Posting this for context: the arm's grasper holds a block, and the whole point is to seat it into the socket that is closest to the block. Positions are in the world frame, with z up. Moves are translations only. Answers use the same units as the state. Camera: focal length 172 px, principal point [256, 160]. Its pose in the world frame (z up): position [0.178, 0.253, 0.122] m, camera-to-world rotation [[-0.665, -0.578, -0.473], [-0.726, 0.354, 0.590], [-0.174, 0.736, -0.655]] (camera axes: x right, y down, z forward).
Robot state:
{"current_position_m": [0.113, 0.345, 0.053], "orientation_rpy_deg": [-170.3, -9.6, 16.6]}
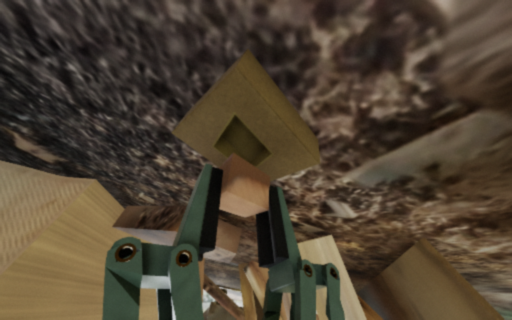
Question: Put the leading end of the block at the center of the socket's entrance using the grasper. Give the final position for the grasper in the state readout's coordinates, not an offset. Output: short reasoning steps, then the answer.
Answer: Now at [0.113, 0.345, 0.053]
Move by [0.010, -0.005, -0.016]
x: 0.113 + 0.010 = 0.123
y: 0.345 - 0.005 = 0.340
z: 0.053 - 0.016 = 0.037
Answer: [0.123, 0.340, 0.037]
